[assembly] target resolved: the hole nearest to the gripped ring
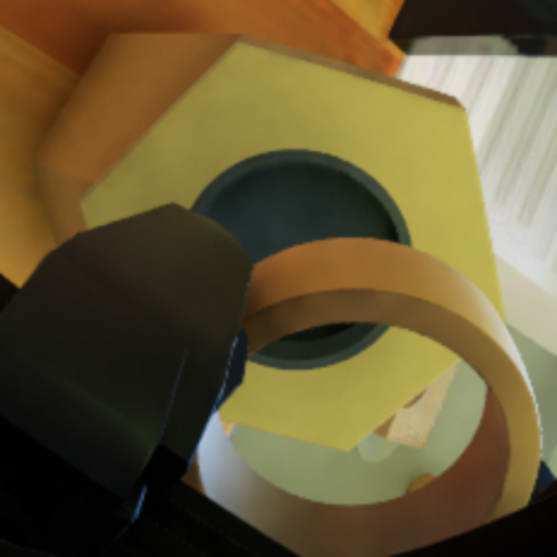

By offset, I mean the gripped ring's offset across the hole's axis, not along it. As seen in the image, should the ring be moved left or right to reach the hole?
Left
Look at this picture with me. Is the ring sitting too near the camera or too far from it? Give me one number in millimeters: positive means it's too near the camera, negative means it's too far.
+10.6 mm
